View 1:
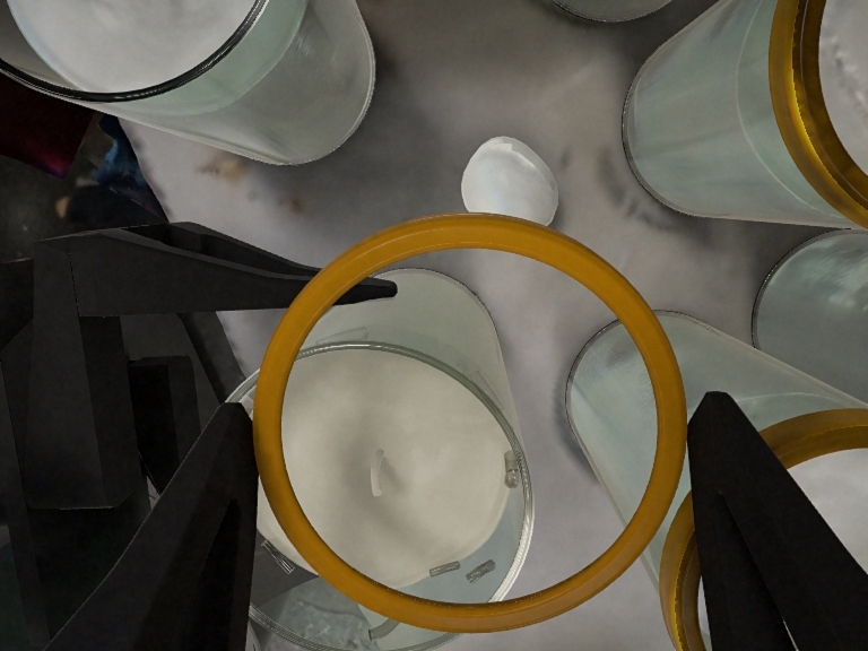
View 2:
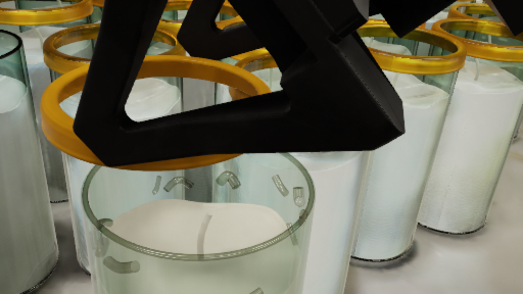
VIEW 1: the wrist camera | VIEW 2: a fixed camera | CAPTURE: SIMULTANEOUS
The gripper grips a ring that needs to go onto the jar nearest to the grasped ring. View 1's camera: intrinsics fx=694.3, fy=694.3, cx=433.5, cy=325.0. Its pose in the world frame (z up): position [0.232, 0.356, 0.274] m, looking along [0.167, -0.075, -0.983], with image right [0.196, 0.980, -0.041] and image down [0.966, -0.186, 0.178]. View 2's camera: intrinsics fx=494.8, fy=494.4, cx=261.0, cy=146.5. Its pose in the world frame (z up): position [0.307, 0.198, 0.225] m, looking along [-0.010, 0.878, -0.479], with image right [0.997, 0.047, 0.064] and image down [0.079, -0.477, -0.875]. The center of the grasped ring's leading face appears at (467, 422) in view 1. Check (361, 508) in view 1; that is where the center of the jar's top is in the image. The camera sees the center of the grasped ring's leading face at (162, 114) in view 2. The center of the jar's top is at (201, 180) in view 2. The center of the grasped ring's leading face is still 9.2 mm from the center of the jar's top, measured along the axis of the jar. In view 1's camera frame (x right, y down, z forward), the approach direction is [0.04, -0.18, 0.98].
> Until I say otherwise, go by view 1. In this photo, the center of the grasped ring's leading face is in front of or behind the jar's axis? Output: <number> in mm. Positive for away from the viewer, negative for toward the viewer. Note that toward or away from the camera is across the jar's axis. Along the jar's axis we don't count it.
-25.1
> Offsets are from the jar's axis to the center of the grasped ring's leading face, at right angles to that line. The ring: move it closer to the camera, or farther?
Farther
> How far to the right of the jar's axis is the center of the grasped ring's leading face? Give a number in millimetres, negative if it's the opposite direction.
16.7
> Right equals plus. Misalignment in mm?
16.7 mm
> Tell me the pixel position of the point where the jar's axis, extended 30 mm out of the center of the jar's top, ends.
(335, 590)
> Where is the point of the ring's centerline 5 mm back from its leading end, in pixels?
(467, 430)
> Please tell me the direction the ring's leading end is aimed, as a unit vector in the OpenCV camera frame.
[0.03, -0.18, 0.98]
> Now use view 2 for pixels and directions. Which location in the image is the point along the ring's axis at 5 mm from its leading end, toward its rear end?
(162, 100)
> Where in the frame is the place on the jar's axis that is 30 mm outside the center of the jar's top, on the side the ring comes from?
(202, 88)
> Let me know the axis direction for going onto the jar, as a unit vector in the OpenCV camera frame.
[-0.06, 0.88, 0.48]
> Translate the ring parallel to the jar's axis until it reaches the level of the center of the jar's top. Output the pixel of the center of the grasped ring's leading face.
(163, 138)
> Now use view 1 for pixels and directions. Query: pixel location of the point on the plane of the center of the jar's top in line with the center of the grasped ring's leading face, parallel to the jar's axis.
(466, 407)
